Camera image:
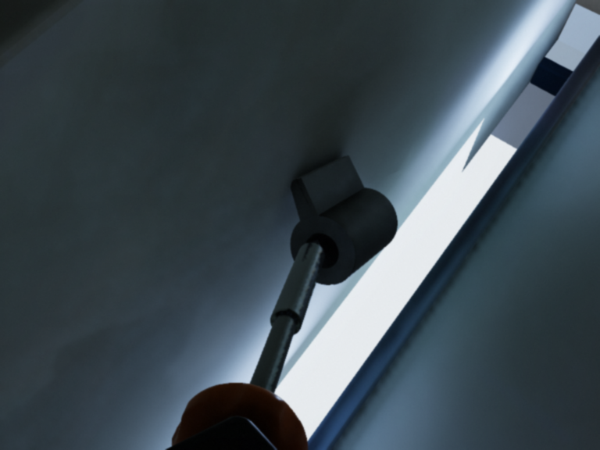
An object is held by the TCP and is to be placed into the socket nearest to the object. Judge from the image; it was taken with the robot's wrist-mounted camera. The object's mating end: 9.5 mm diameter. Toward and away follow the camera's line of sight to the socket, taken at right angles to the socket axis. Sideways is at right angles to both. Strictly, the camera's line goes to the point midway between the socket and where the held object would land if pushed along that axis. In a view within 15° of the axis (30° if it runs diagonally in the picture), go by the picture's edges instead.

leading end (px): (316, 241)
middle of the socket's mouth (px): (321, 250)
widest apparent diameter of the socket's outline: 38 px
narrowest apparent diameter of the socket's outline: 31 px
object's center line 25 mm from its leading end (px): (305, 272)
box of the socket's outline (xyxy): [305, 233, 338, 268]
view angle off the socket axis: 34°
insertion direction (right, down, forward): [0.49, -0.29, 0.82]
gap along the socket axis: 3 mm
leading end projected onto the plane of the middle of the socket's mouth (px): (321, 238)
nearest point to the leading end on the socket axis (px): (317, 253)

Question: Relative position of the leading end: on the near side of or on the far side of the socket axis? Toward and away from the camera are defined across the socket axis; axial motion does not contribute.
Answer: near side

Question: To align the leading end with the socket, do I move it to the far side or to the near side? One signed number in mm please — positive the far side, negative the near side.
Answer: 3

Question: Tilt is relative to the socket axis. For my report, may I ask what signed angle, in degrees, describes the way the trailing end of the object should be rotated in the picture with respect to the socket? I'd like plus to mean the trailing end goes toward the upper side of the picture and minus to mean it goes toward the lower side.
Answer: +15°

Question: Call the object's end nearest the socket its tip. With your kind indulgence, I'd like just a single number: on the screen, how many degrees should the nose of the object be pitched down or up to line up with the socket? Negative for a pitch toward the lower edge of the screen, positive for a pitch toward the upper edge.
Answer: -15°

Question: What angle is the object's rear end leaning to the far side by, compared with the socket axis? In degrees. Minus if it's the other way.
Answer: -13
